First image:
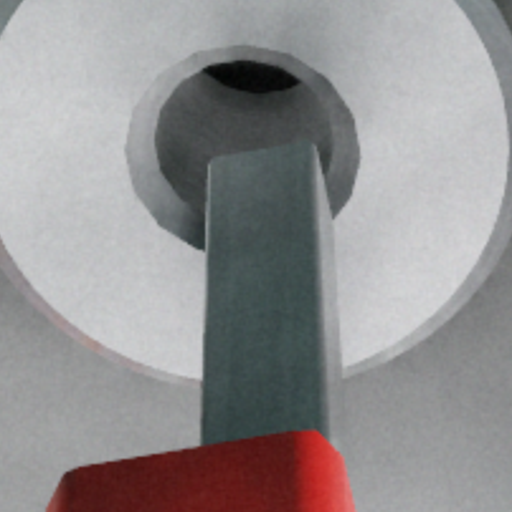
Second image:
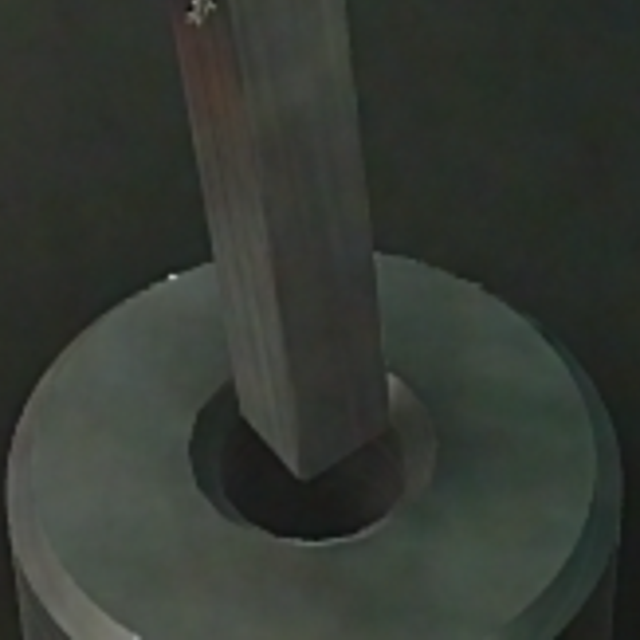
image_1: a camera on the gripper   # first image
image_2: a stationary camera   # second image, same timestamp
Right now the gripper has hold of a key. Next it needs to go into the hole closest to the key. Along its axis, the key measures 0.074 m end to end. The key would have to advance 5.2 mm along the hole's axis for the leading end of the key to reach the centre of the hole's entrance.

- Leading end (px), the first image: [271, 191]
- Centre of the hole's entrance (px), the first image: [242, 153]
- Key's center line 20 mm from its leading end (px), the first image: [273, 347]
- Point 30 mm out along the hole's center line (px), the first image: [219, 347]
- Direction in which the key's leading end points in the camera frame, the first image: [-0.05, -0.51, 0.86]
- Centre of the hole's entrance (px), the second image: [313, 446]
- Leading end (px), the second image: [317, 421]
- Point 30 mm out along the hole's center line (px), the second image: [306, 129]
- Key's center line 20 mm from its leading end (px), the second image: [289, 229]
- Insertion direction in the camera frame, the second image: [0.02, 0.81, 0.58]
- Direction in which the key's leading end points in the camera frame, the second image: [0.10, 0.76, 0.64]
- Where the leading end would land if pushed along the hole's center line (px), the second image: [318, 472]
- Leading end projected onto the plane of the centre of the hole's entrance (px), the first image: [273, 161]

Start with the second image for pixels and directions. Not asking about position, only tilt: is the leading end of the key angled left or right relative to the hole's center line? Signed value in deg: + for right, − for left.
4

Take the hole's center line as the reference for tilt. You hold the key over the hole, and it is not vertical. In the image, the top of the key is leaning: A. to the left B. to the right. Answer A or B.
A

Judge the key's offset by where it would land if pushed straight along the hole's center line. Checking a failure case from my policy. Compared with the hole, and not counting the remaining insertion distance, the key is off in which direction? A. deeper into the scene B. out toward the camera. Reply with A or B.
B

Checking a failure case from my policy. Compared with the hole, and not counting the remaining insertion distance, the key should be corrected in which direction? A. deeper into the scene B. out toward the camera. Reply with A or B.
A

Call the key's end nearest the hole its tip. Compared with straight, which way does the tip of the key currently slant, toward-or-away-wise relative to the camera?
Away from the camera

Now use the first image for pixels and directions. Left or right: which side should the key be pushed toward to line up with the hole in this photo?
left

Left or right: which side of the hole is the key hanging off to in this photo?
right
